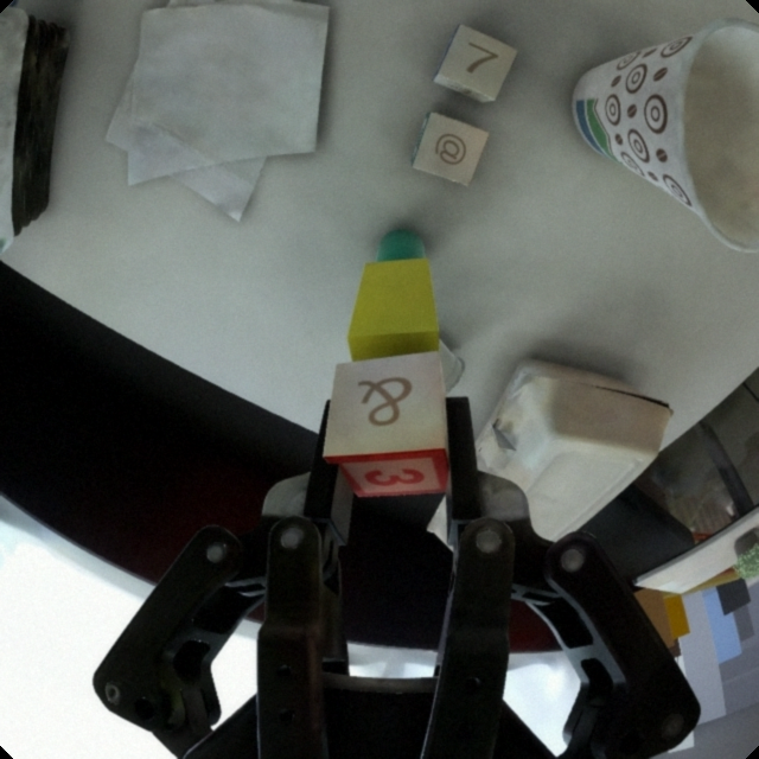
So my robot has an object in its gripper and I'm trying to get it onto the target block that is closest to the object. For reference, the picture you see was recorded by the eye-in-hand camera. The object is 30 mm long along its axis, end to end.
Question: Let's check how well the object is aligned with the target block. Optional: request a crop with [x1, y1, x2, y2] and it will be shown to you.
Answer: [200, 290, 440, 530]
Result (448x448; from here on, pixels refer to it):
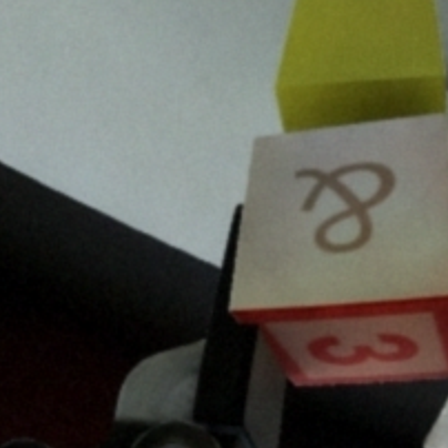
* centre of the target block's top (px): [367, 149]
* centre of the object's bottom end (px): [366, 180]
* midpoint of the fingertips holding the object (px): [370, 238]
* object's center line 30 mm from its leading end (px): [363, 349]
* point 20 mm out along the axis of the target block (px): [363, 231]
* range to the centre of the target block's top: 11.9 cm
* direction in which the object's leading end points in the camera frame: [0.04, -0.80, 0.60]
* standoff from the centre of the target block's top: 8.0 mm
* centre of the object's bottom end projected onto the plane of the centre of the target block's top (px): [368, 150]
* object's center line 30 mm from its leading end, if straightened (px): [360, 327]

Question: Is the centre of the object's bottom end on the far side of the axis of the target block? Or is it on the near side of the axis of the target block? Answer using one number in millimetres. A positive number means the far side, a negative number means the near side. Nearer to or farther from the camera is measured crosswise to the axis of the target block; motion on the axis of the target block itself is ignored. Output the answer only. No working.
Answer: 0.3

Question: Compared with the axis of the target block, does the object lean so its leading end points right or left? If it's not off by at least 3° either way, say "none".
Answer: none

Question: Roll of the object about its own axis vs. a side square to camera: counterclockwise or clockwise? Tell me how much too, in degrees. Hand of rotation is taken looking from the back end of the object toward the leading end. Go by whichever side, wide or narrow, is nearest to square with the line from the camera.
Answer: counterclockwise, 12°

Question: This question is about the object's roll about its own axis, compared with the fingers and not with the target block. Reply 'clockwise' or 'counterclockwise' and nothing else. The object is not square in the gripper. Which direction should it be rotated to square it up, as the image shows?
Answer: clockwise

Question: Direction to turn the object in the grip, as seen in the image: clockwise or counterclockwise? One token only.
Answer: clockwise

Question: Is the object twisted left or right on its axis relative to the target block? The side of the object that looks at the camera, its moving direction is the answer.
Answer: left

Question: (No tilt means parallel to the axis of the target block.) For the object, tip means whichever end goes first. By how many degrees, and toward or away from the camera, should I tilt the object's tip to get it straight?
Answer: 12 degrees, away from the camera.

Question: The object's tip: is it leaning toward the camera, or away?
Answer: toward
